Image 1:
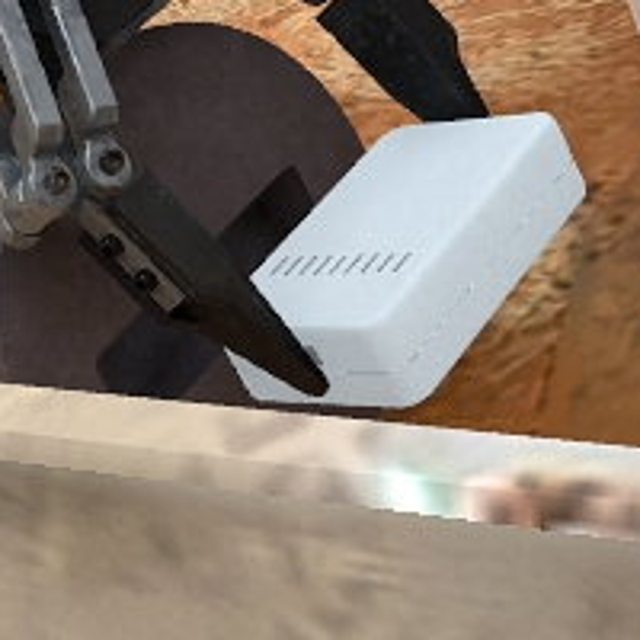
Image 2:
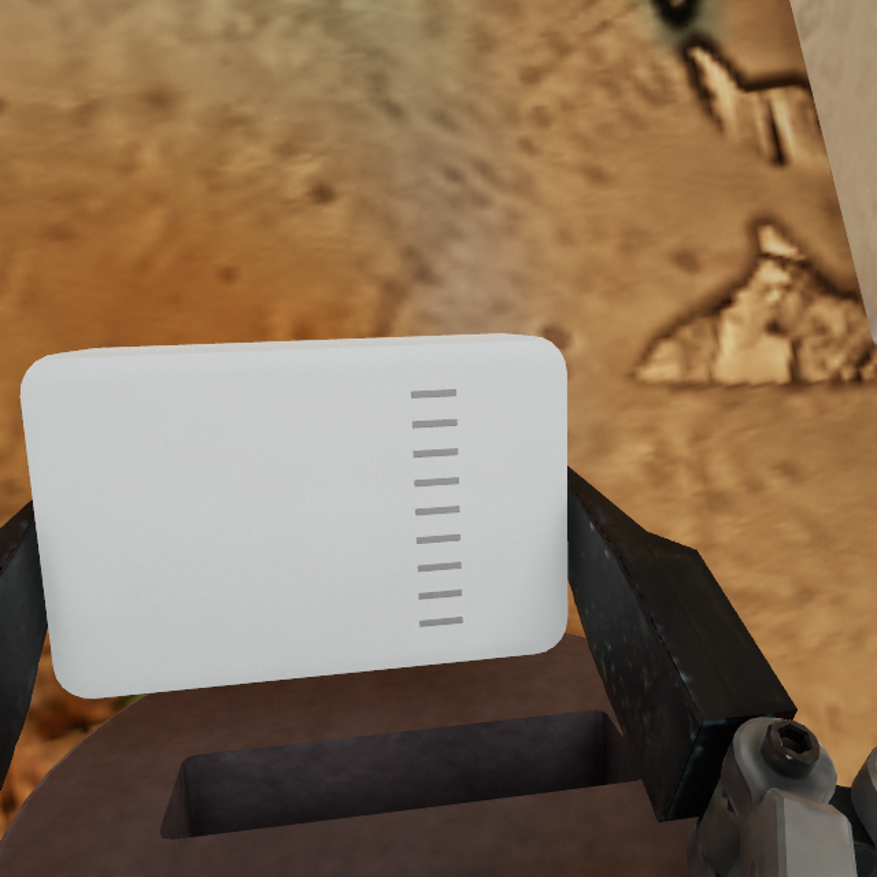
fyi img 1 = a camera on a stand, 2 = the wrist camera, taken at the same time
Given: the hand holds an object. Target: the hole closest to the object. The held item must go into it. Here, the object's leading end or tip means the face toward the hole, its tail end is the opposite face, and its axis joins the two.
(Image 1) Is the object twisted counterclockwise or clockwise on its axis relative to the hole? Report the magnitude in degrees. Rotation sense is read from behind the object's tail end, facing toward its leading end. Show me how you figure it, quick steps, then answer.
Across its leading end, its midline runs from (300, 219) to (339, 292)
Matched to the hole, that would run from (300, 219) to (338, 293)
So it's rolled about 1° counterclockwise
So: Counterclockwise, 1°

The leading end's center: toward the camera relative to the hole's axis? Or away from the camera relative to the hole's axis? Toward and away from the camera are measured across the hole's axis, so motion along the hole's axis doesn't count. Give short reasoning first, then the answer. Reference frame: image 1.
Image 1: leading end at (319, 256), hole at (219, 294)
Image 2: leading end at (324, 650), hole at (407, 767)
Let g be the gap along the axis, d the offset away from image 1's camera, and s the offset downward in image 1
s ≈ -8.0 mm
In image 1 it looks 23.7 mm out along the axis: 0.68 g + 0.73 d + 0.01 s = 23.7
In image 2 it looks -12.9 mm across the axis (right is positive): -0.86 d + 0.51 s = -12.9
Solving: g = 24.0 mm, d = 10.3 mm
So: Away

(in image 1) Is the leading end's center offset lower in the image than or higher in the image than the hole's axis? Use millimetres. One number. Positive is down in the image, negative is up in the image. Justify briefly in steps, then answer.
Leading end at (319, 256), hole at (219, 294)
Gap along the axis ≈ 23.9 mm
Pushed straight in, it lands at (249, 260)
Its miss has a component of 33.3 px up in the image
Scale that way ≈ 4.14 px/mm
Offset = 33.3 / 4.14 = 8.0 mm
So: -8.0

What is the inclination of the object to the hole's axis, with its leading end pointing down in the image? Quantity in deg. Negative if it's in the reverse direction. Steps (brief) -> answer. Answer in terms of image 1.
Leading end at (319, 256)
50 mm back along its center line: (488, 251)
If it were straight, that would be at (488, 248)
The difference has a component of 3.0 px down in the image
At about 4.66 px/mm, that's 3.0 / 4.66 = 0.6 mm
Its tail end leans asin(0.6 / 50) = 1° that way, so its leading end points up in the image
So: -1

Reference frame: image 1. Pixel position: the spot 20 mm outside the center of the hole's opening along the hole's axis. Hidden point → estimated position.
(278, 292)

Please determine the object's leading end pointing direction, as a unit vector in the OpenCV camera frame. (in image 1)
[-0.71, 0.07, 0.70]

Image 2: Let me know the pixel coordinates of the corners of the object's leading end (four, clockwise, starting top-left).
(106, 645), (524, 607), (559, 656), (67, 706)

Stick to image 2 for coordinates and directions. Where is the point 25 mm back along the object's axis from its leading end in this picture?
(316, 507)

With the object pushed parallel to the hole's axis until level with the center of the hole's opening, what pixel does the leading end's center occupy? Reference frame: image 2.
(333, 778)

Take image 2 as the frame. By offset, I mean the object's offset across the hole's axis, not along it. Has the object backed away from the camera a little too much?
No

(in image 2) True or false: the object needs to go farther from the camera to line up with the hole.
True
